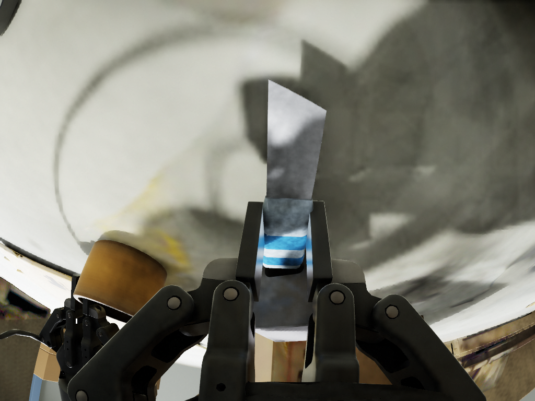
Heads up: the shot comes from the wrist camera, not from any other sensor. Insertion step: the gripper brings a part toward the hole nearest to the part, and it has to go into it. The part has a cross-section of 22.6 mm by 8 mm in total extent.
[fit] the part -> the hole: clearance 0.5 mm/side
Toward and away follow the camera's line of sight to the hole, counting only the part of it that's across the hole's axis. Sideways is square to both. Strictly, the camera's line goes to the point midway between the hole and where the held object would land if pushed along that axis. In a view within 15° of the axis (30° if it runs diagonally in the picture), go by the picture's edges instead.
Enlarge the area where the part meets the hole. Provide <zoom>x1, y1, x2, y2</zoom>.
<zoom>140, 150, 350, 360</zoom>
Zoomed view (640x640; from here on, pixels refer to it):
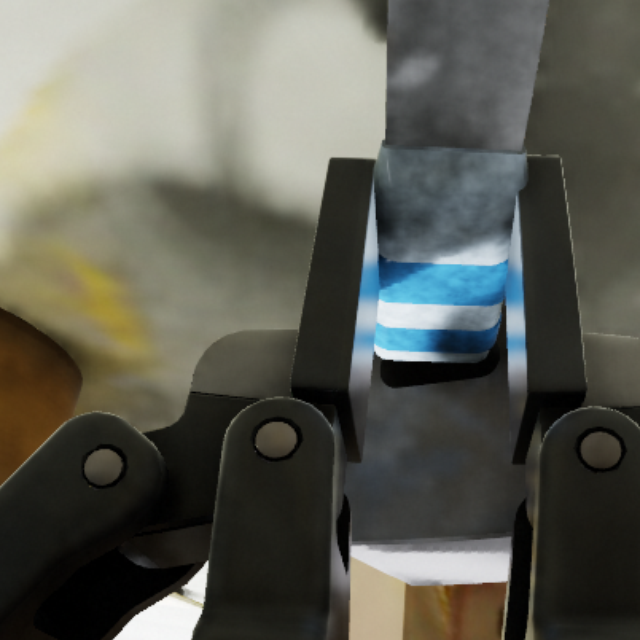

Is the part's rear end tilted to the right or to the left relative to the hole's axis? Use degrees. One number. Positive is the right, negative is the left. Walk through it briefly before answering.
Leading end at [430, 351]
50 mm back along its center line: [452, 162]
If it were straight, that would be at [318, 187]
The difference has a component of 124.1 px to the right
At about 7.46 px/mm, that's 124.1 / 7.46 = 16.6 mm
Its rear end leans asin(16.6 / 50) = 19° that way, so its leading end points to the left
=> 19

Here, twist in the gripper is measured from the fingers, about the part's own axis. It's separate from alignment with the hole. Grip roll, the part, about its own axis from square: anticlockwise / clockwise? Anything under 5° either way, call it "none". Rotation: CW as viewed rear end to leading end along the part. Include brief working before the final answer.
Across its leading end, its midline runs from [377, 349] to [483, 353]
Square in the fingers, that would run from [377, 348] to [483, 354]
So it's rolled about 1° anticlockwise
=> none

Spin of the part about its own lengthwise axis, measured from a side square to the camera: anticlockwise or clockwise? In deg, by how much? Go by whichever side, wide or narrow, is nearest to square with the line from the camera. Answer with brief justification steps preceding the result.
Across its leading end, its midline runs from [377, 349] to [483, 353]
Square to the camera, that would run from [378, 345] to [483, 357]
So it's rolled about 5° anticlockwise
=> 5° anticlockwise

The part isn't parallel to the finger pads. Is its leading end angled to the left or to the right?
Left
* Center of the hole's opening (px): [438, 361]
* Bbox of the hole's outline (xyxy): [380, 334, 499, 387]
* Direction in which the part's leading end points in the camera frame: [-0.01, 0.71, 0.71]
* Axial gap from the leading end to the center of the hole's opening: 3.7 mm
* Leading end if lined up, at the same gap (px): [432, 353]
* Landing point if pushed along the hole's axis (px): [436, 360]
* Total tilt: 21°
